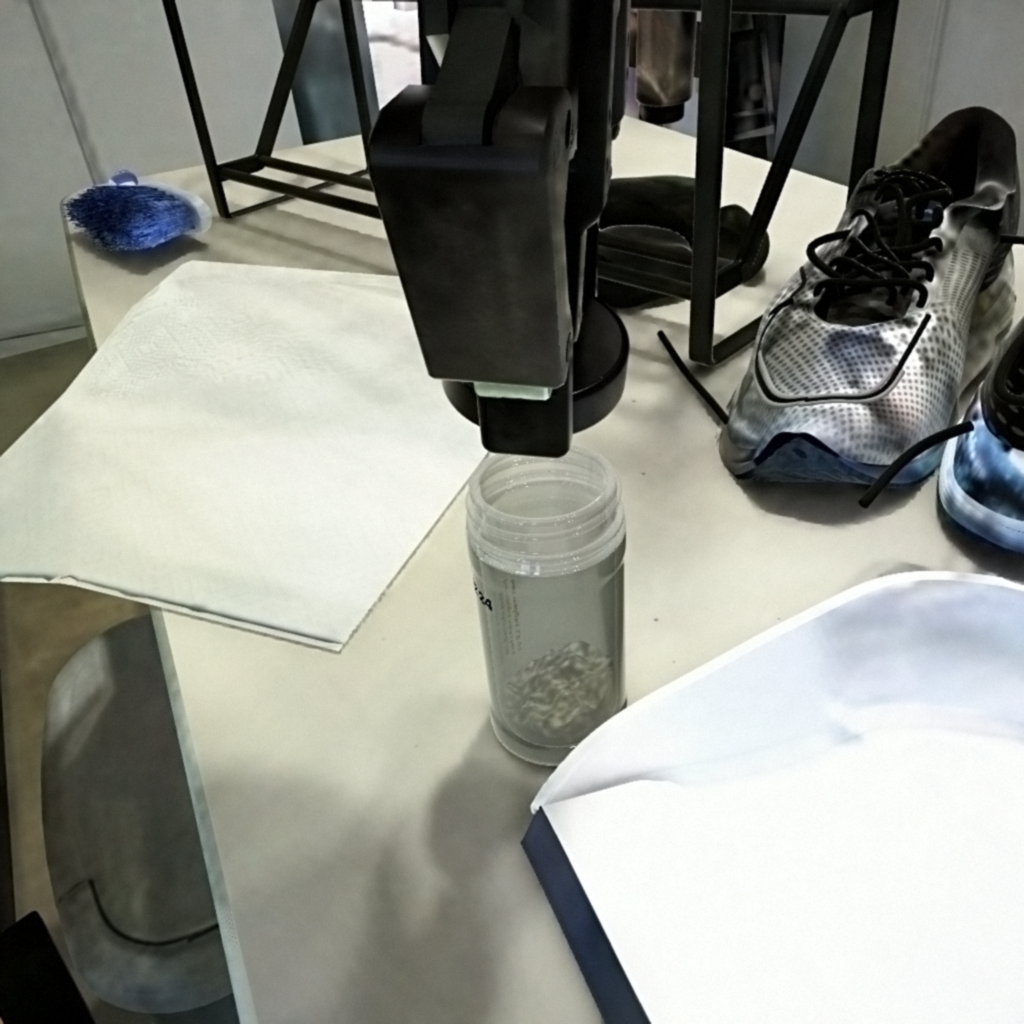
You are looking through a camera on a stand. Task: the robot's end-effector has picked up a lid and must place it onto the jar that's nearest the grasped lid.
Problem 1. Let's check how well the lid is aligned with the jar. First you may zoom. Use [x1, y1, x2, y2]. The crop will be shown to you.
[410, 260, 750, 600]
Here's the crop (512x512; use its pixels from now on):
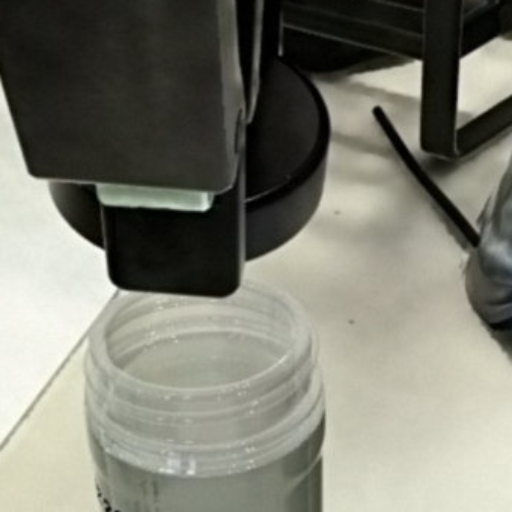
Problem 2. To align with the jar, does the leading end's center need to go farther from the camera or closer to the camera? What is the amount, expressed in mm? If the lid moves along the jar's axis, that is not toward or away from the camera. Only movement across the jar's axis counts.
3.7 mm closer
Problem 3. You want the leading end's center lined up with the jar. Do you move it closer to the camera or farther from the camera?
Closer
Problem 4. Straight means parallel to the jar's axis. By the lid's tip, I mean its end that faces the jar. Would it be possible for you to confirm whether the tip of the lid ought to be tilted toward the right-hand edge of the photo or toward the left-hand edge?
It ought to be tilted toward the right-hand edge.
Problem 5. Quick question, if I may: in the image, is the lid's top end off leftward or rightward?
It is off 5° rightward.
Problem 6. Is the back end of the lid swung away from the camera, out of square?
No
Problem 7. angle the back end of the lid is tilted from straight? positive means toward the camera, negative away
+15°
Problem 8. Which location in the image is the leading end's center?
(185, 171)
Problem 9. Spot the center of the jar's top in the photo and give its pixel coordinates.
(198, 329)
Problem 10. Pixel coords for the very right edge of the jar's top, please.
(311, 320)
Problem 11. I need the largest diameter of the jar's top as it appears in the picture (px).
224
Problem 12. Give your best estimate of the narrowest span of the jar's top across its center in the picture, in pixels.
124
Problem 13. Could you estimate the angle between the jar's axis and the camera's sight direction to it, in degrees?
56
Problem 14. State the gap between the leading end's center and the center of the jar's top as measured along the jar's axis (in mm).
31.7
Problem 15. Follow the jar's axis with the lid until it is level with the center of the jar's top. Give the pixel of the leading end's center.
(196, 318)
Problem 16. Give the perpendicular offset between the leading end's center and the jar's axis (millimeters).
3.7
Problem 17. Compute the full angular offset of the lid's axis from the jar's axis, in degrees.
16
